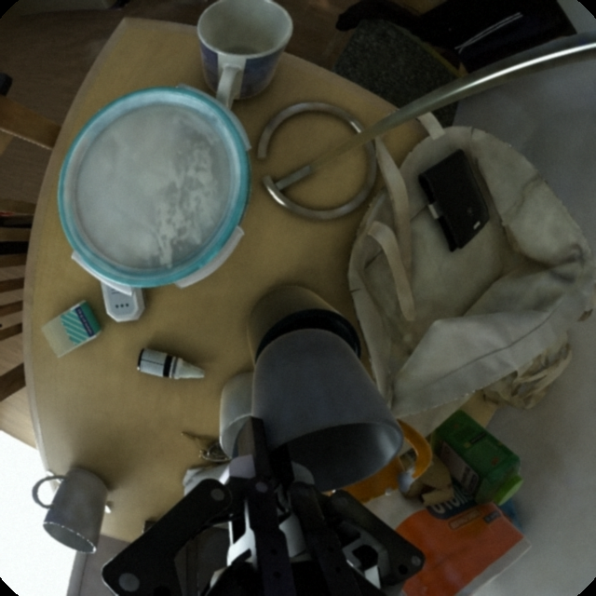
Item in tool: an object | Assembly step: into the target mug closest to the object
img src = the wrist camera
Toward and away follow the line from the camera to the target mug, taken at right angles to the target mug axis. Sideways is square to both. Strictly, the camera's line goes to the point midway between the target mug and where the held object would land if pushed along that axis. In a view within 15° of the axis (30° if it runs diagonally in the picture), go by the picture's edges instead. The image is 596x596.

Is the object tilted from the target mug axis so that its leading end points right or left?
right
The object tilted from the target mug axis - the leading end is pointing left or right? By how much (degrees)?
10° right
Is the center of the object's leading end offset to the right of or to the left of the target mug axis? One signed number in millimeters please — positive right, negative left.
-6.8
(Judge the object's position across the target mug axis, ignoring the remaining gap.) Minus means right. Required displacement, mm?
-6.8 mm
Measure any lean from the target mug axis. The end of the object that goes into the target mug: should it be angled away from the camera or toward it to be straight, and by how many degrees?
Away from the camera, 11°
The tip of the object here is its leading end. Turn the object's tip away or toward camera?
away
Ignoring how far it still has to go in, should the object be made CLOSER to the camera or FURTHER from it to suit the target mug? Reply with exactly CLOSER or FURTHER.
FURTHER
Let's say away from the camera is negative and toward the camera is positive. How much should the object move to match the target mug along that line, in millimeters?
-12.2 mm
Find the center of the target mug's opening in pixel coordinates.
(311,363)
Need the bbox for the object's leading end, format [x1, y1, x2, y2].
[255, 328, 351, 400]
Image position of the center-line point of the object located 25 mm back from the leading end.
(311,391)
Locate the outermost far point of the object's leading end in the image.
(322,394)
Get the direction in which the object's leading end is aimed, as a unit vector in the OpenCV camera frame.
[-0.17, -0.48, 0.86]
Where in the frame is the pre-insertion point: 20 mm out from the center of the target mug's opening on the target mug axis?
(318,374)
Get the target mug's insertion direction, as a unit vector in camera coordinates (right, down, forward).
[-0.24, -0.25, 0.94]
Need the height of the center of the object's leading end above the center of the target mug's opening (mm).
20.3
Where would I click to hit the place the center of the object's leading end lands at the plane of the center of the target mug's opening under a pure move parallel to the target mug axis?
(298,356)
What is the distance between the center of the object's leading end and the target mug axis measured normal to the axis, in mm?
14.0
